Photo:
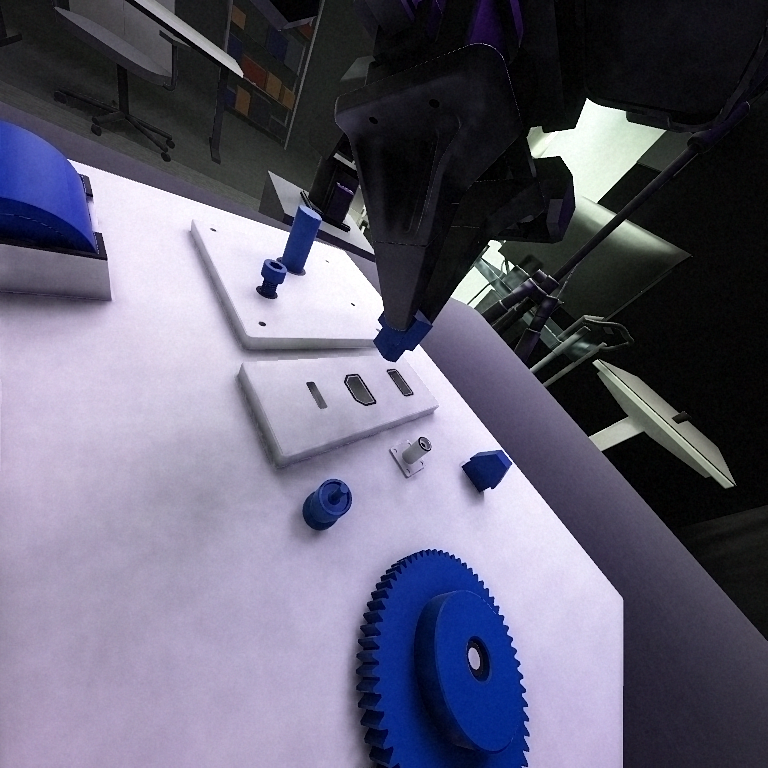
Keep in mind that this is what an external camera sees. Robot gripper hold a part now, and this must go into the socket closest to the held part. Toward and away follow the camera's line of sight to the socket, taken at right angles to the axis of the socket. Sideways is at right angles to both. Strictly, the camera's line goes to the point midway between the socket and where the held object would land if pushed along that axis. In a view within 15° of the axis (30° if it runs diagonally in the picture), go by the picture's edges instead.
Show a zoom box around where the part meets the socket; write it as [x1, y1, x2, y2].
[320, 310, 440, 430]
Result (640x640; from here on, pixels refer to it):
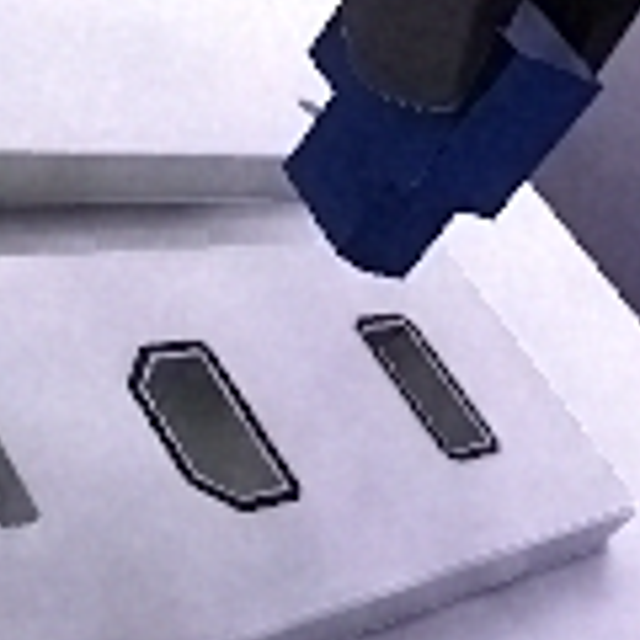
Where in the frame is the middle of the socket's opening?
(207, 424)
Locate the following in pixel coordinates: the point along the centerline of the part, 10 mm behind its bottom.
(396, 137)
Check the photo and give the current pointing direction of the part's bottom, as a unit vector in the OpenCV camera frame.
[-0.55, 0.67, 0.49]
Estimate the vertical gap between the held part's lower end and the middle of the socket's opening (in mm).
27
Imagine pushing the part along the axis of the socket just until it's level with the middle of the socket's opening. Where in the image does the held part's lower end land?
(208, 390)
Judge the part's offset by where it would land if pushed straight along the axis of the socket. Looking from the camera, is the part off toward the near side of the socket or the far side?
Far side
